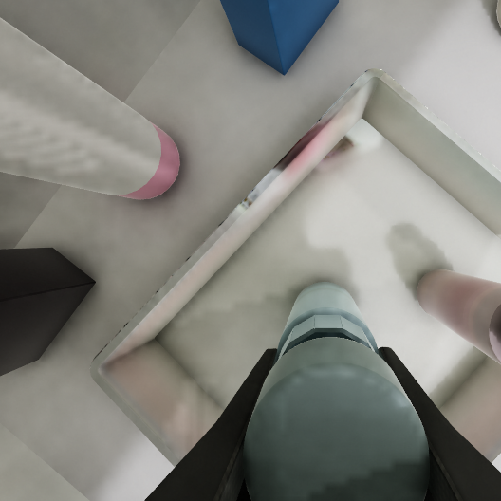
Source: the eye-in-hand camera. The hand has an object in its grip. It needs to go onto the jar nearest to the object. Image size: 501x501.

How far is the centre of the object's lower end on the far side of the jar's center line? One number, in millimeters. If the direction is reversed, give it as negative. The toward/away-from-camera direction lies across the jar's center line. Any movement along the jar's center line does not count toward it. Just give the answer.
2.4
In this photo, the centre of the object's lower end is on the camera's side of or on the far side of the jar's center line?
far side
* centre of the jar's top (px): (328, 383)
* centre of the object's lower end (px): (331, 409)
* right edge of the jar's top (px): (384, 381)
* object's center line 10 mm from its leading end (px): (333, 439)
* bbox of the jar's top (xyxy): [274, 327, 383, 440]
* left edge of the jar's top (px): (273, 385)
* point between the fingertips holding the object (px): (327, 357)
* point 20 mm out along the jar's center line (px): (332, 438)
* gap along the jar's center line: 7.7 mm
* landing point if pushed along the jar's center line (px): (330, 390)
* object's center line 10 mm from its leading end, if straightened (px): (333, 440)
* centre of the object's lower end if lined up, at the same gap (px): (329, 400)
